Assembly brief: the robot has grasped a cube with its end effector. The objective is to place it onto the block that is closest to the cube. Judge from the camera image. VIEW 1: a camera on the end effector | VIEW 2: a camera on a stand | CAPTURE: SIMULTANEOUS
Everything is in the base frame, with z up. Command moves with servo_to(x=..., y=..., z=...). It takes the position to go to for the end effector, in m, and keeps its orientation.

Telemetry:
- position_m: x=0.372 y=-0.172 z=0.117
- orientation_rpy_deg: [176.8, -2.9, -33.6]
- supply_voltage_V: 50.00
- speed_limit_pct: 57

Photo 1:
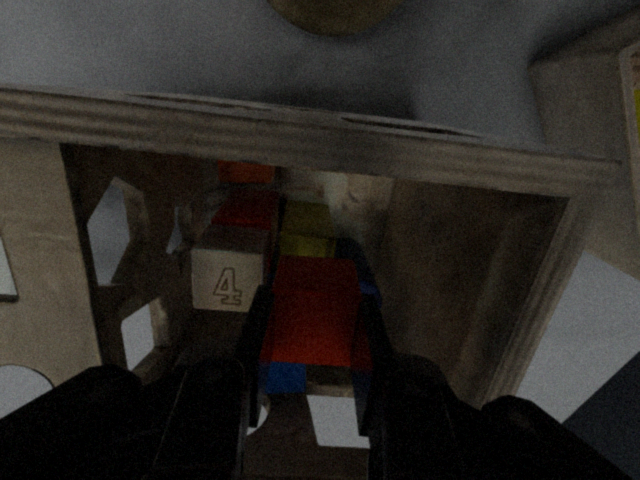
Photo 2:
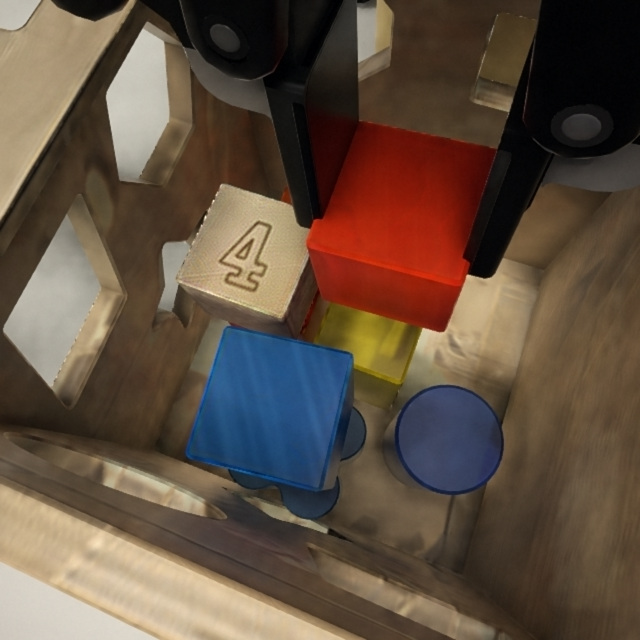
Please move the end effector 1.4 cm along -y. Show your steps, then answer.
Now at x=0.372 y=-0.172 z=0.117
Move by x=0.000 y=-0.014 z=0.000
x: 0.372 + 0.000 = 0.372
y: -0.172 - 0.014 = -0.186
z: 0.117 + 0.000 = 0.117
=> servo_to(x=0.372, y=-0.186, z=0.117)
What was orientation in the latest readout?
[176.8, -2.9, -33.6]
